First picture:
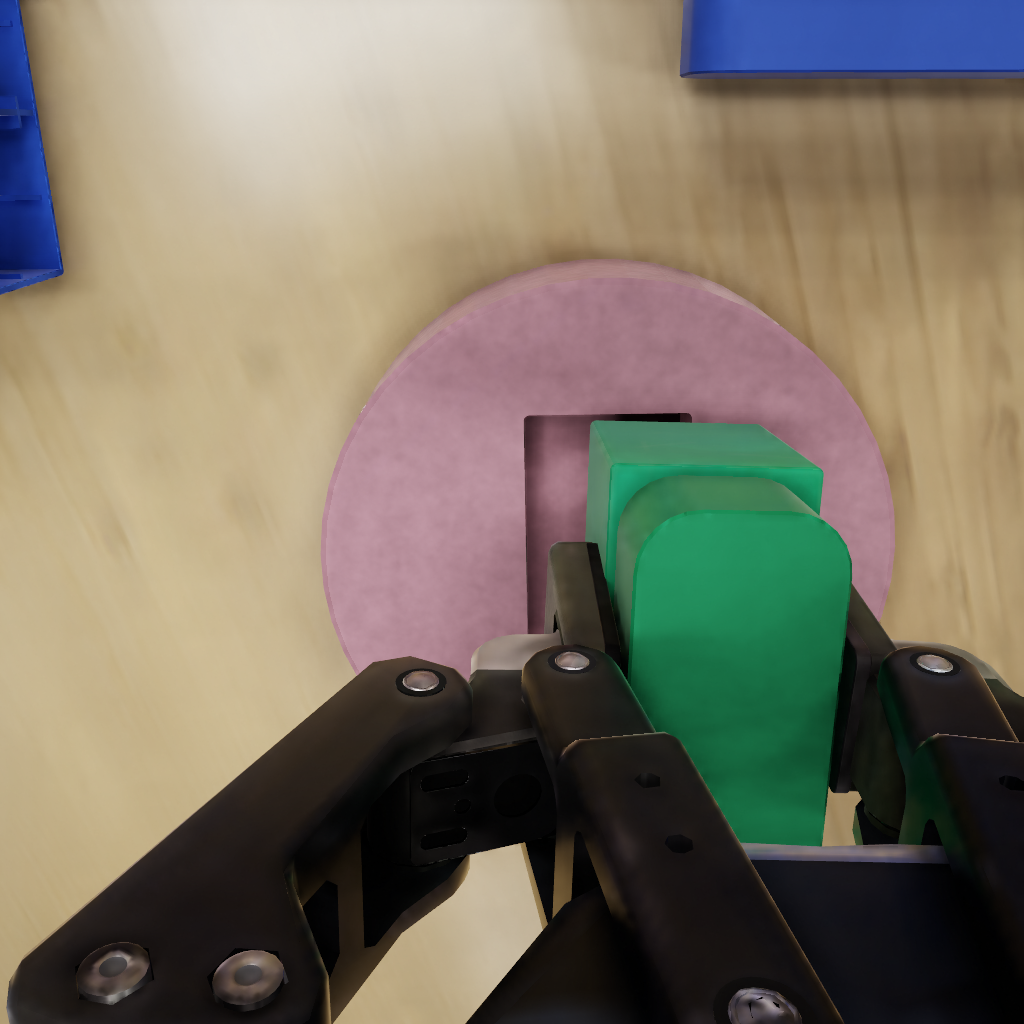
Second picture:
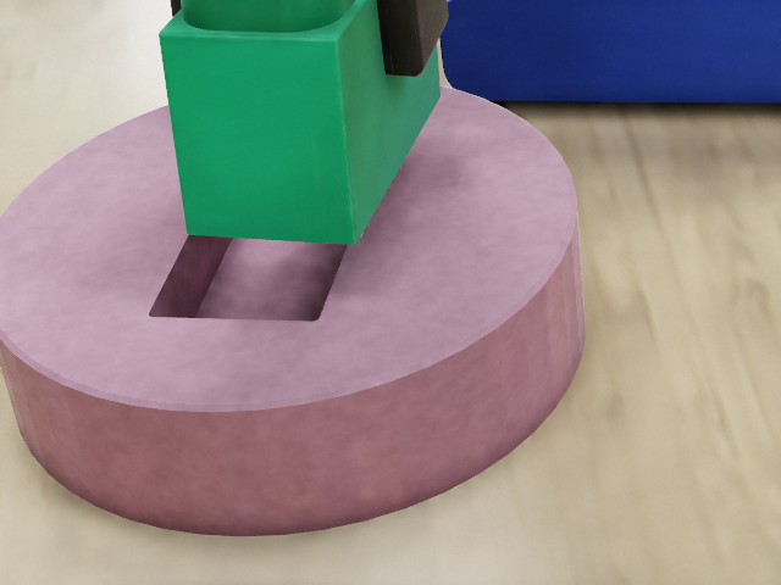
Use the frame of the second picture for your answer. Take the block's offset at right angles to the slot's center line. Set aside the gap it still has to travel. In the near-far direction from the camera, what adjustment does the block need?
Move it farther from the camera.
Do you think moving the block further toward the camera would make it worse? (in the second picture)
Yes
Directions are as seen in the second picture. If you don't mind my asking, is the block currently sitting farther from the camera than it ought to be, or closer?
closer
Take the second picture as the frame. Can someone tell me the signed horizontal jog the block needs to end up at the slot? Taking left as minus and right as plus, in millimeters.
-10.2 mm
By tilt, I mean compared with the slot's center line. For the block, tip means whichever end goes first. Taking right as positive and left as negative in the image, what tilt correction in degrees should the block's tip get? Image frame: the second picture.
3°
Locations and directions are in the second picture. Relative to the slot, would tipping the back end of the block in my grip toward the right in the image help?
No
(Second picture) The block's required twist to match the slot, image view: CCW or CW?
CCW
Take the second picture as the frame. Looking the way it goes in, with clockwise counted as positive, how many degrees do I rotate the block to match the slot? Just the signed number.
-3
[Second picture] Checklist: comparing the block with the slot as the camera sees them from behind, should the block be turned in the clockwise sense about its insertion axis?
No
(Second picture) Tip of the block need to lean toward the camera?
No
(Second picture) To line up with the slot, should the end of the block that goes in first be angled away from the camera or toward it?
away
